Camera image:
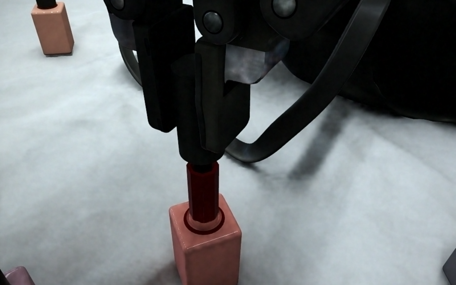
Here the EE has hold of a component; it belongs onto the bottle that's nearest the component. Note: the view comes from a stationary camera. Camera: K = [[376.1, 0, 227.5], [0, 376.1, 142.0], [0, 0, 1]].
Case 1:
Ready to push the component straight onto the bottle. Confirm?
Not yet. Move the component 3 mm to the far side. Then push it straight on.

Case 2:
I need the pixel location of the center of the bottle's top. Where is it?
(202, 164)

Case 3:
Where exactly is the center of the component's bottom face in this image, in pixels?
(202, 150)

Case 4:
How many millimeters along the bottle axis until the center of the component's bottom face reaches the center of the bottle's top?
10 mm

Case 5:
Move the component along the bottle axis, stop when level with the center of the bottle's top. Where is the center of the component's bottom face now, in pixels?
(202, 169)
